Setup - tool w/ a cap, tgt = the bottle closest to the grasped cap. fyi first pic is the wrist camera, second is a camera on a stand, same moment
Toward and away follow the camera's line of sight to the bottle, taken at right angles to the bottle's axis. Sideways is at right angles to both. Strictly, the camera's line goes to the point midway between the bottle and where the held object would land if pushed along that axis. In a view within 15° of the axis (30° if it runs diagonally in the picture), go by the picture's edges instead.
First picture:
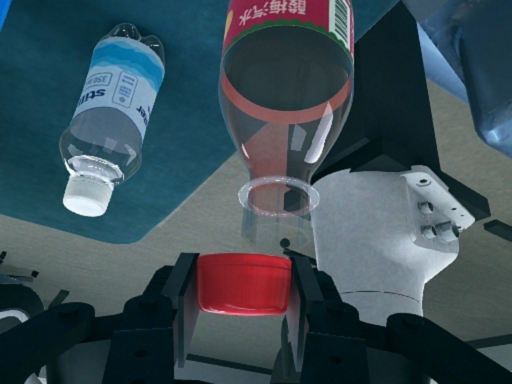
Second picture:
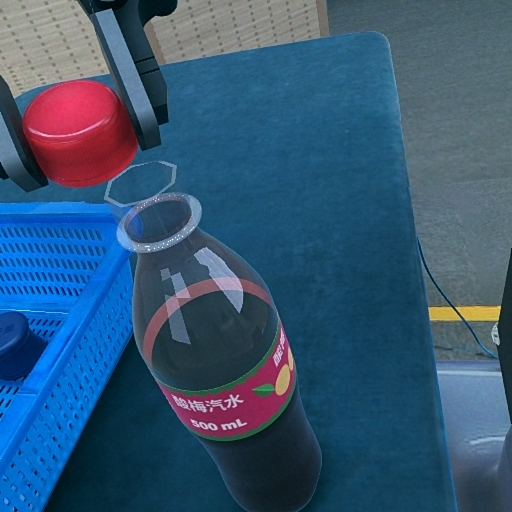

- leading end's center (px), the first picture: (244, 259)
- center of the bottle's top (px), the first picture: (276, 238)
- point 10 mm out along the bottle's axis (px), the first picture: (274, 263)
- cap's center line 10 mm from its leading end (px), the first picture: (243, 289)
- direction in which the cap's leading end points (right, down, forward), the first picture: [0.03, -0.96, 0.27]
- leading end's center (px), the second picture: (89, 151)
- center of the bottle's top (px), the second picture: (140, 182)
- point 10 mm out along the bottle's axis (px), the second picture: (129, 156)
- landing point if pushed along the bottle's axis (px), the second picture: (106, 182)
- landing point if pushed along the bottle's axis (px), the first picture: (247, 225)
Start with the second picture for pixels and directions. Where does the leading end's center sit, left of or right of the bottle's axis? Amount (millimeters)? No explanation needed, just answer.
10.4 mm left
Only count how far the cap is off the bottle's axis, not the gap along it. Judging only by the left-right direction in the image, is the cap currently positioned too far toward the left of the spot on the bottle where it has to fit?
Yes
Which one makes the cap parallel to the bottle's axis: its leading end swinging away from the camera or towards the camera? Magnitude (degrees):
15° towards
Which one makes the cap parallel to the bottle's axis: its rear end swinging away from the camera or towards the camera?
away
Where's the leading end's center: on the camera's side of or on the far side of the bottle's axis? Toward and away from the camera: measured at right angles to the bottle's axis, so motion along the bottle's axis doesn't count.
far side
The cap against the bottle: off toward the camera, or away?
away
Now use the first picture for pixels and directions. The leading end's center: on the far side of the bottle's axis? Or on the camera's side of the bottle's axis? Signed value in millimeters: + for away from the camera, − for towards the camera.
-8.7
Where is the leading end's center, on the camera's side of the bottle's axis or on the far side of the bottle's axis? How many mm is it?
8.7 mm to the camera's side
